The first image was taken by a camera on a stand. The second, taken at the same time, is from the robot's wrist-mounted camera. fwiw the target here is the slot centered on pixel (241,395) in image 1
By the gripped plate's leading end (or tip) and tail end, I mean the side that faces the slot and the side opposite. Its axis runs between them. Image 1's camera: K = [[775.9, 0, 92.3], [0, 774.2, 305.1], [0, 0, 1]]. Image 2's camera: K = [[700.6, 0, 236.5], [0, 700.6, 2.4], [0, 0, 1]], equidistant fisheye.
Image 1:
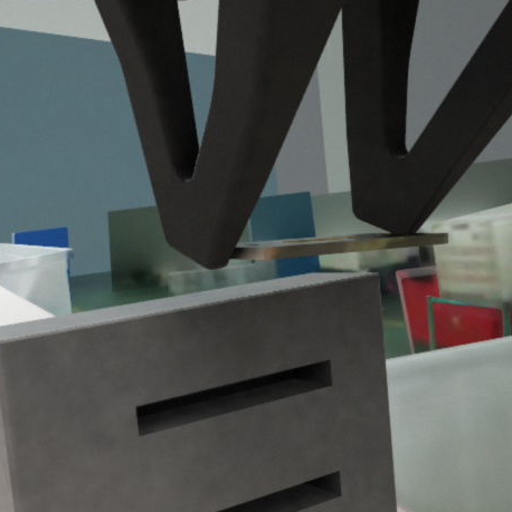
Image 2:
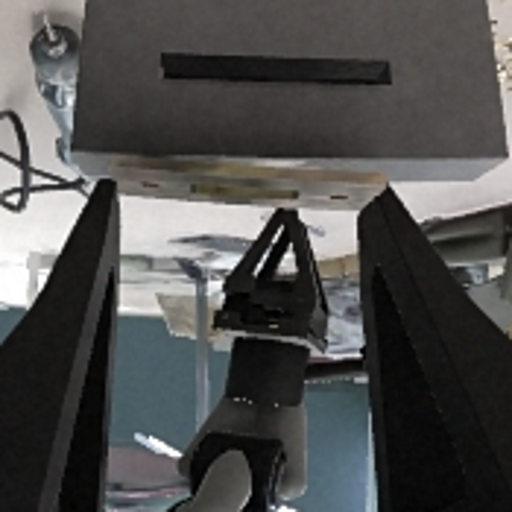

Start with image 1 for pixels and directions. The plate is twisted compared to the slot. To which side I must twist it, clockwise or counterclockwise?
Counterclockwise
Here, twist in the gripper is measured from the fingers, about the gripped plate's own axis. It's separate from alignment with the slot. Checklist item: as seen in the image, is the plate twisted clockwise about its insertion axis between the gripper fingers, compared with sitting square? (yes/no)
Yes
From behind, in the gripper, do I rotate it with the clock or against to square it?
against
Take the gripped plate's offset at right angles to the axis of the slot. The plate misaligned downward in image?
No
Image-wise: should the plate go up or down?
Down
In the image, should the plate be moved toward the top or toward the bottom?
Bottom
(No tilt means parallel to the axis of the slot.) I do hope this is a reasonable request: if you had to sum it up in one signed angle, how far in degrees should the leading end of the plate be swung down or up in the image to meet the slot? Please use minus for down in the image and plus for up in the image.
-2°
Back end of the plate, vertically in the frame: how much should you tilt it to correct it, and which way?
2°, up
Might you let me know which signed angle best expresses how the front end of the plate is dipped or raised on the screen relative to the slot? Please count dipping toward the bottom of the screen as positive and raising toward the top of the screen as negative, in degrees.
-2°
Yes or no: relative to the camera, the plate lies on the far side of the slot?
Yes
